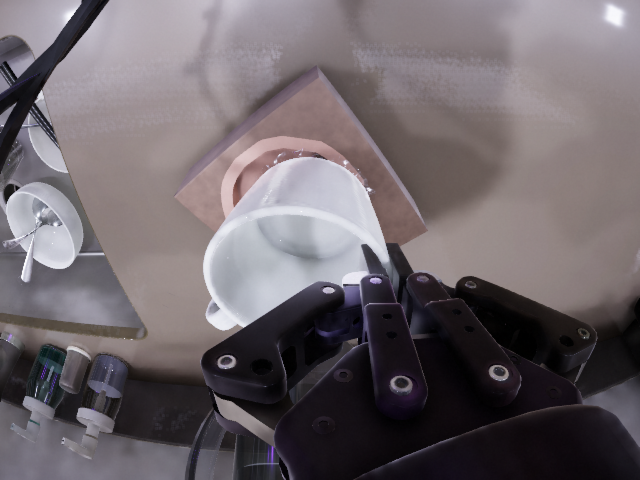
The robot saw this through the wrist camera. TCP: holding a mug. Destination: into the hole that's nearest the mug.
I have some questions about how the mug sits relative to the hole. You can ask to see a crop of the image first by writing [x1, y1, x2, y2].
[130, 50, 450, 370]
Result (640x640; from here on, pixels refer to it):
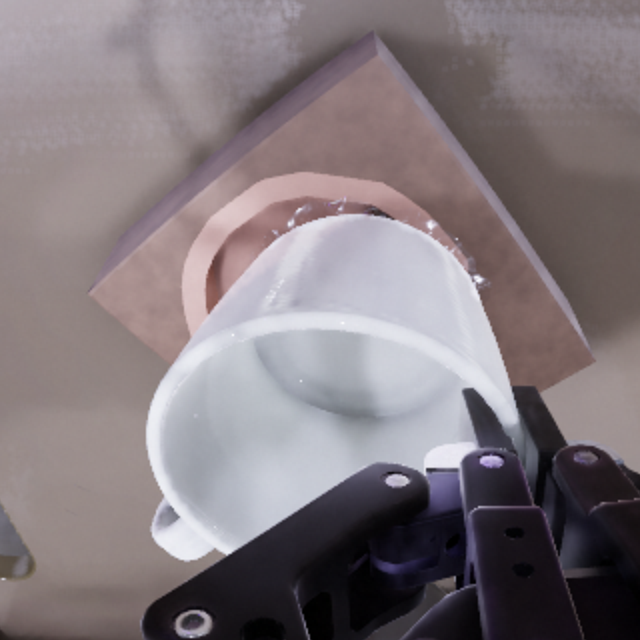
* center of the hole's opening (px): (324, 308)
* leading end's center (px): (362, 317)
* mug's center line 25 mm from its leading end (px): (354, 365)
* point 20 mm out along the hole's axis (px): (322, 345)
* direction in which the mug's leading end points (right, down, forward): [0.07, -0.61, 0.79]
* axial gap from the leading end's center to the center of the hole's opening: 14 mm
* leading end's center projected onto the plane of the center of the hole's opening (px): (361, 294)

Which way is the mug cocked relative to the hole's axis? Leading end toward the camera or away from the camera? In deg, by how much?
2 degrees away

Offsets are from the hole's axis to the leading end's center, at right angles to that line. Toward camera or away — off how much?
6 mm toward the camera.

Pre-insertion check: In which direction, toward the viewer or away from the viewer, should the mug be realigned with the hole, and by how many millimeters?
Away from the viewer, 6 mm

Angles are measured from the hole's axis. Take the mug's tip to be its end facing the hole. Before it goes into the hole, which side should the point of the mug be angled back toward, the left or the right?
It should be angled back toward the left.

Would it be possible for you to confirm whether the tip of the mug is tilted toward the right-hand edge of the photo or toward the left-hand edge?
It is tilted toward the right-hand edge.
